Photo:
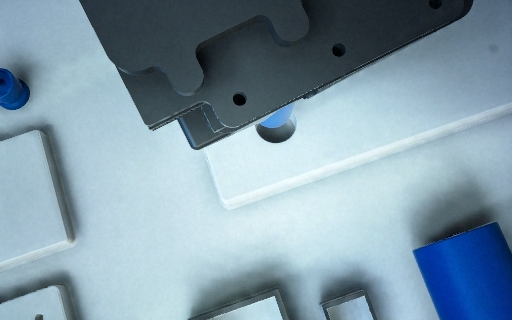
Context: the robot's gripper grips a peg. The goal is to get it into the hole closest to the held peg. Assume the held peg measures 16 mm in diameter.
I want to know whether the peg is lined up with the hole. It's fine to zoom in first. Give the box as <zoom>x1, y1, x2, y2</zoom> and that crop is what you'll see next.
<zoom>210, 60, 320, 170</zoom>
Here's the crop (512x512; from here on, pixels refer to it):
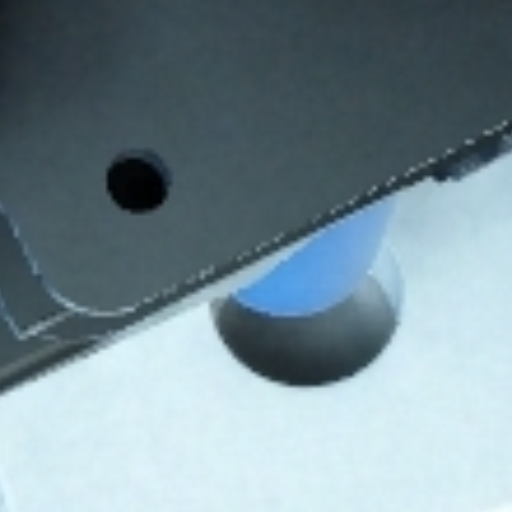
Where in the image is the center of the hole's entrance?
(306, 292)
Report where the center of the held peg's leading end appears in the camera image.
(288, 224)
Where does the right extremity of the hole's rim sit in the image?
(402, 290)
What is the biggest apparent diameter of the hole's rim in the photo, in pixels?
192 px
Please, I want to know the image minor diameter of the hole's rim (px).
183 px
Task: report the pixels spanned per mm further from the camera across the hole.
11.0
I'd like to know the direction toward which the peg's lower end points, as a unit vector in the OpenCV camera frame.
[-0.01, 0.14, 0.99]
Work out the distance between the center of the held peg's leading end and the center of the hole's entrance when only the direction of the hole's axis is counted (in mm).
8.0 mm
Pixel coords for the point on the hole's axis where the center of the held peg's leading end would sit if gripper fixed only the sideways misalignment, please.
(305, 265)
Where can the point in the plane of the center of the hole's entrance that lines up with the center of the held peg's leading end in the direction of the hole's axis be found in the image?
(289, 253)
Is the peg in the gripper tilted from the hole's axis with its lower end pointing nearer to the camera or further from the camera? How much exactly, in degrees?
Further, 5°
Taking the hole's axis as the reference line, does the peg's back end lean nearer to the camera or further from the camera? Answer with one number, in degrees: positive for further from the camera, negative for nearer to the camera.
-5
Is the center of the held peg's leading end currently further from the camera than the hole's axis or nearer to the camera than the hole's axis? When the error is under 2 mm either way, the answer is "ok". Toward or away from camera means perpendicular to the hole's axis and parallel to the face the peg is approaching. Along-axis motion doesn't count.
Further
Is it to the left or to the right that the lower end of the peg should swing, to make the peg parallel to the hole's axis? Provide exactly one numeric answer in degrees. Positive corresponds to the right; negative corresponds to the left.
3
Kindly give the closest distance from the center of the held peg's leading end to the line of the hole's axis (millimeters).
3.9 mm
